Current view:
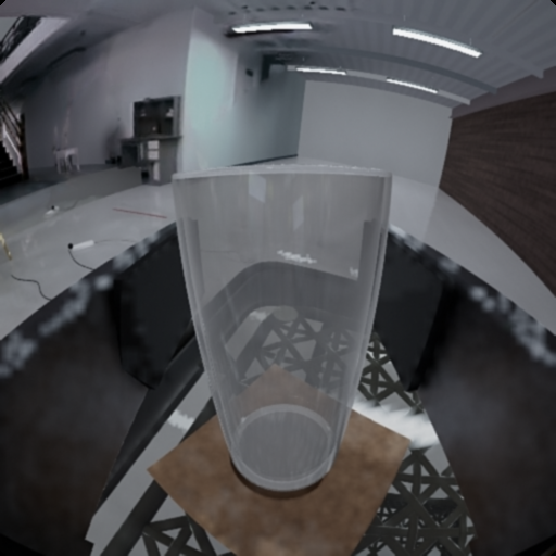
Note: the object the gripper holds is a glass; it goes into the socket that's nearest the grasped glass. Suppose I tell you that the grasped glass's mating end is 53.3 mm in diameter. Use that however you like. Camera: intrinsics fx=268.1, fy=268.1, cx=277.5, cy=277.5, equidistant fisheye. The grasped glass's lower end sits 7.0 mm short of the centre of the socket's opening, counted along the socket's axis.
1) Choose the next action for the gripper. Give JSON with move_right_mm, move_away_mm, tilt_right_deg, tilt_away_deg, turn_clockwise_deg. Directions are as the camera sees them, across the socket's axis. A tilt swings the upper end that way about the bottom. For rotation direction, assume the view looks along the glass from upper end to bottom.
{"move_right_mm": -0.3, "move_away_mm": 0.1, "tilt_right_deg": 8, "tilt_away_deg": -7, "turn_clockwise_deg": 0}
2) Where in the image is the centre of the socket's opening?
(281, 450)
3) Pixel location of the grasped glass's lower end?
(283, 446)
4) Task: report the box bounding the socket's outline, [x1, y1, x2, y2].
[228, 408, 333, 499]
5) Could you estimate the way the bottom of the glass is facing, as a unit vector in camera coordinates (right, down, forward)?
[0.02, 0.92, 0.38]
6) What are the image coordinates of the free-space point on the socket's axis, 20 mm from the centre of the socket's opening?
(286, 435)
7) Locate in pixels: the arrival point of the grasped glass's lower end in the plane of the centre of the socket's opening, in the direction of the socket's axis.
(282, 451)
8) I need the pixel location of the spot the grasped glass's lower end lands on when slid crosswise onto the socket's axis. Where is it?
(283, 445)
